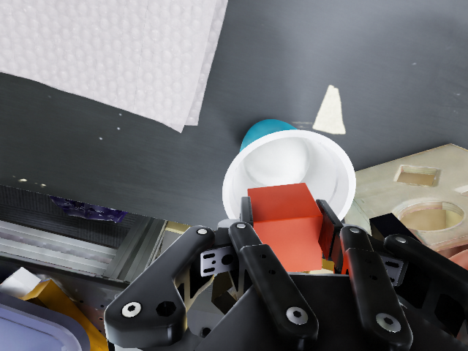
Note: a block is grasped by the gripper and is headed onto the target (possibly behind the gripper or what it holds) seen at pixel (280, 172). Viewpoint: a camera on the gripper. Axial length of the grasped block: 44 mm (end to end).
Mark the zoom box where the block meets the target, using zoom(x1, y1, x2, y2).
zoom(180, 140, 330, 290)
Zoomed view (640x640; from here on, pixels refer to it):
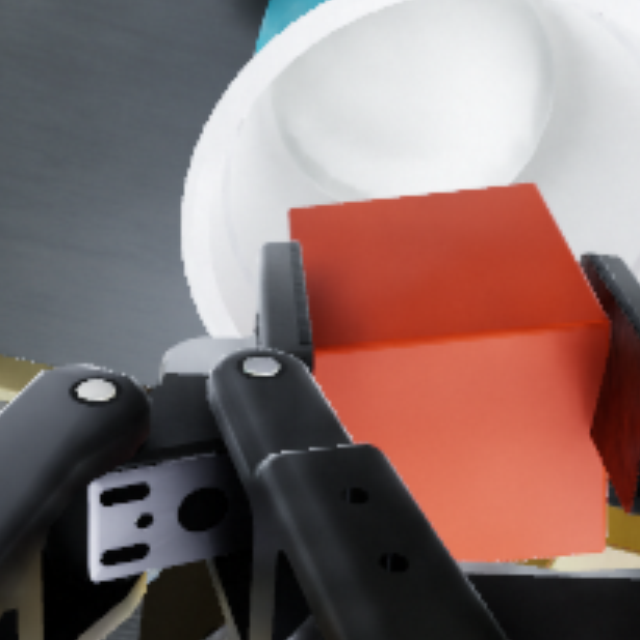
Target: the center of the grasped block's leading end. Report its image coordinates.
(417, 297)
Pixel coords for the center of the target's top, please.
(430, 138)
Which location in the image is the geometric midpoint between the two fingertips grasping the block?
(431, 300)
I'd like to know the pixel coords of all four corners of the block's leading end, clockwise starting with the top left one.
(286, 206), (536, 179), (539, 381), (311, 402)
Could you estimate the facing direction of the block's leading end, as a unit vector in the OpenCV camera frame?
[0.02, -0.43, 0.90]
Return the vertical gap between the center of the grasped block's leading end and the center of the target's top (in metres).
0.0413 m
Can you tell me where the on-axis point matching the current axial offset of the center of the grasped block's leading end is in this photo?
(467, 233)
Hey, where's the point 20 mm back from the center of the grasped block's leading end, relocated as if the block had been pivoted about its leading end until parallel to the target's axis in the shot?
(435, 361)
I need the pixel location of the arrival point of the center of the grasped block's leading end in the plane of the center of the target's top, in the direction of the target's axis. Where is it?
(389, 194)
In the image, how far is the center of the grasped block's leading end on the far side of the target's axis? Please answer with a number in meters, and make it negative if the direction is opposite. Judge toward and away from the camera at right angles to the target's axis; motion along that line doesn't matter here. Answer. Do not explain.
0.0100
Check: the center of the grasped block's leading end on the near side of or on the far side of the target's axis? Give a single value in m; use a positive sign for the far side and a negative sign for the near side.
0.0100
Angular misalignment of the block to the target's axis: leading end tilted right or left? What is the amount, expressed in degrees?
Right, 1 degree
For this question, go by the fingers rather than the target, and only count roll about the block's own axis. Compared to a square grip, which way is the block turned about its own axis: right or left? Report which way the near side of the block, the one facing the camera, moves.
Left
